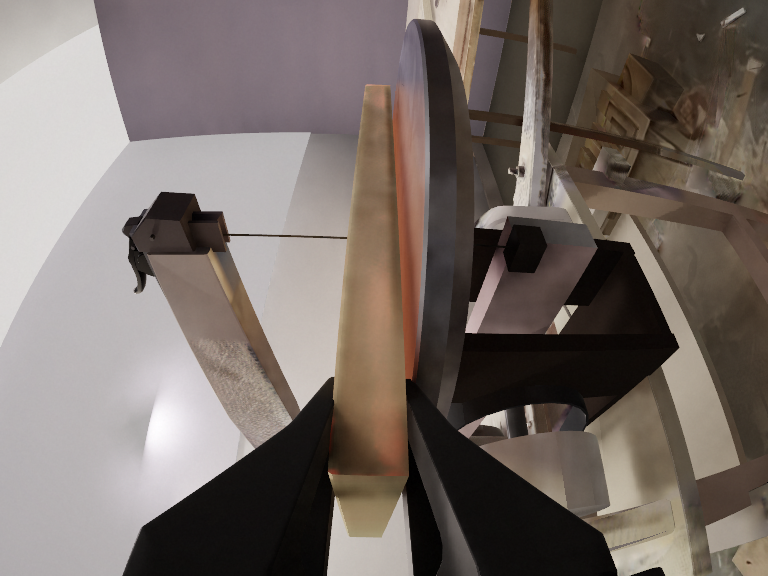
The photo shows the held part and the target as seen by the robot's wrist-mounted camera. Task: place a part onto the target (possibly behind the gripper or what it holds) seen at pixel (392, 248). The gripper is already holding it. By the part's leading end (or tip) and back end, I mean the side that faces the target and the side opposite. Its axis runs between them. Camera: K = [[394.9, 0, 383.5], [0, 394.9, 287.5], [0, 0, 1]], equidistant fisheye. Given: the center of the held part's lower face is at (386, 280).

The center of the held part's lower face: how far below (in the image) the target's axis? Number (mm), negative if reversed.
17
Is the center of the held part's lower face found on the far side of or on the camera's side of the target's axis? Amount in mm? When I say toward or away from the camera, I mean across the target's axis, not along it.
Unclear from this view: somewhere between 23 mm to the camera's side and 7 mm to the far side. A closer look or another angle would help.
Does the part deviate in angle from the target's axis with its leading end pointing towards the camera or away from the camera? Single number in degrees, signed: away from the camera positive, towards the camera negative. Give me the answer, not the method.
0
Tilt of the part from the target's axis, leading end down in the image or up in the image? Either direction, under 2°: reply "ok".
ok
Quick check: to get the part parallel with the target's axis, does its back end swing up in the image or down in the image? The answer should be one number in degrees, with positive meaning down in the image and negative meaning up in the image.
-1
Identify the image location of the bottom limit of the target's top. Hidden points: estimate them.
(382, 452)
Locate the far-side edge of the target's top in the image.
(383, 254)
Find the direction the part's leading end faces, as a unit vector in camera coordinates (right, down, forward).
[1.00, 0.03, 0.04]
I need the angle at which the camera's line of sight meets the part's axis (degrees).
87°
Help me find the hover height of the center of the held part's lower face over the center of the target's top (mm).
2 mm
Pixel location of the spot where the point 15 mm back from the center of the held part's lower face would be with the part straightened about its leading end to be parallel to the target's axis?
(359, 279)
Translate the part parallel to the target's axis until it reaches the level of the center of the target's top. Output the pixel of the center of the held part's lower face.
(391, 280)
